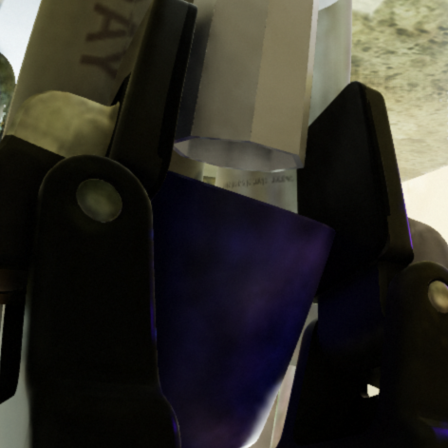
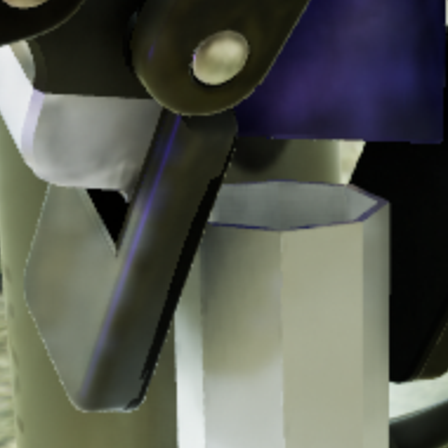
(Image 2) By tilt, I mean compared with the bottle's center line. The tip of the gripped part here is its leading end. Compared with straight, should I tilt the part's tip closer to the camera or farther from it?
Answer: Farther from the camera.

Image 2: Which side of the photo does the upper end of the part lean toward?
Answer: The right.
